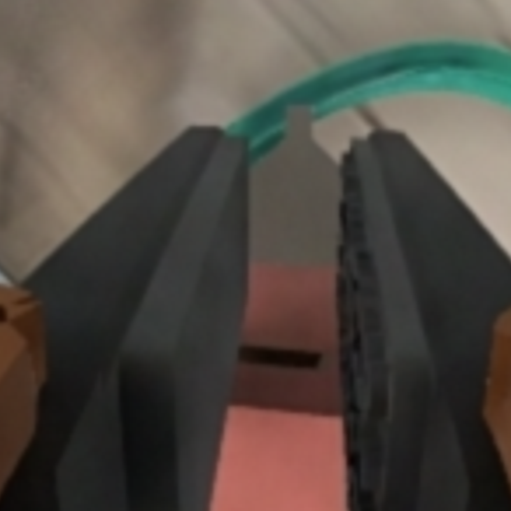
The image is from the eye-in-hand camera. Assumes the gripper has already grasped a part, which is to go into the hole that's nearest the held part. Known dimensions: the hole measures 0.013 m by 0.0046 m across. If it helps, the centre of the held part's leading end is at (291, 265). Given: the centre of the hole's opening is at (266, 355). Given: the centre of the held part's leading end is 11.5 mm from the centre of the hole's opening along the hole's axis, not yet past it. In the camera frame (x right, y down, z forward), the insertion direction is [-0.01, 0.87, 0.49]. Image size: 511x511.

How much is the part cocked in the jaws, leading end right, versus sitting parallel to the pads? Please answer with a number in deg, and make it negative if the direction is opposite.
0
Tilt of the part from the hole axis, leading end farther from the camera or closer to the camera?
closer
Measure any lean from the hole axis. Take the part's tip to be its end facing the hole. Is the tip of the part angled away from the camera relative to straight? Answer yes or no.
no
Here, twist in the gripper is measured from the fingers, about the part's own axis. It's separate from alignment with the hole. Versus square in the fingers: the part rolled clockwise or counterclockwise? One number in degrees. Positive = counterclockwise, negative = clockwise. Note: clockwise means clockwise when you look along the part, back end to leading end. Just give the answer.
-11
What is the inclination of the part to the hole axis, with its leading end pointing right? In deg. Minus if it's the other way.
-2
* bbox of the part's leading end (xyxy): [236, 263, 346, 267]
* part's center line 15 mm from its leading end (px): (295, 136)
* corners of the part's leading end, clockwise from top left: (236, 263), (245, 263), (346, 266), (341, 267)
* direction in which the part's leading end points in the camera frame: [-0.03, 0.98, 0.21]
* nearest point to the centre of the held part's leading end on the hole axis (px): (266, 265)
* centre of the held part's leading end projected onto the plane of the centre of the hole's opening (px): (291, 355)
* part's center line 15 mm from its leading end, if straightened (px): (292, 138)
